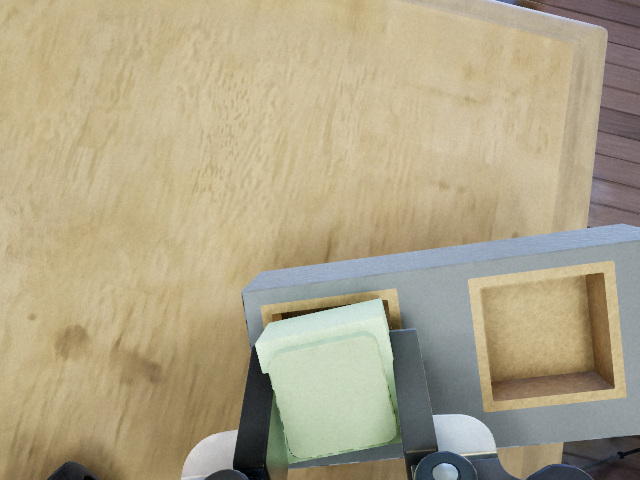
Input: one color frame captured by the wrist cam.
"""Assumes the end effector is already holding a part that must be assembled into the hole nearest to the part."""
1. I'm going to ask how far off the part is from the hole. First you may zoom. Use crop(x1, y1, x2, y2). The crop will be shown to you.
crop(240, 230, 460, 450)
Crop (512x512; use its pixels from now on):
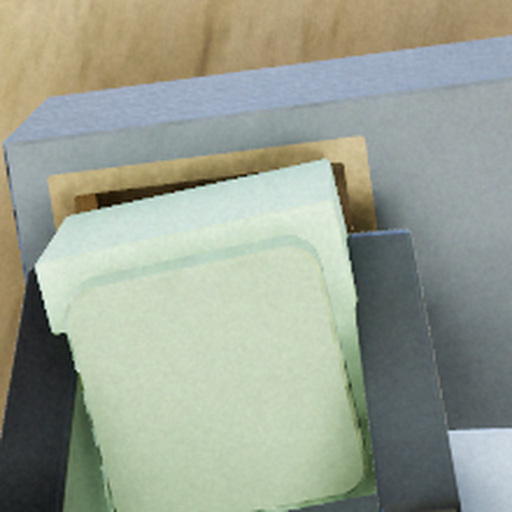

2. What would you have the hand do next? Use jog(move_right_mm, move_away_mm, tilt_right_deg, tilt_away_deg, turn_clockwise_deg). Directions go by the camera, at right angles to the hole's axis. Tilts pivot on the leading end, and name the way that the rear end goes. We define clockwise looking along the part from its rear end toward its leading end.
jog(-0.2, 0.3, 0, 0, 5)

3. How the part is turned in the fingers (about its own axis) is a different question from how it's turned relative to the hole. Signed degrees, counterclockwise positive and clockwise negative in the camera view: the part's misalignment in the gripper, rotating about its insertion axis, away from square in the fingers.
6°

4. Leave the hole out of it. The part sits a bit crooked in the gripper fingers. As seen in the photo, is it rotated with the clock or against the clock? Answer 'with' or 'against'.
against
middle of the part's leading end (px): (227, 315)
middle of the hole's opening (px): (226, 309)
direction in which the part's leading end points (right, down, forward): [0.08, -0.12, 0.99]
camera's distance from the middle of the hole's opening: 16.7 cm
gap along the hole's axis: 2.8 mm
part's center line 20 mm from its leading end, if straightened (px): (218, 380)
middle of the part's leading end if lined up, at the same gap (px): (225, 317)
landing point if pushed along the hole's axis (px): (228, 307)
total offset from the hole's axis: 0.3 mm
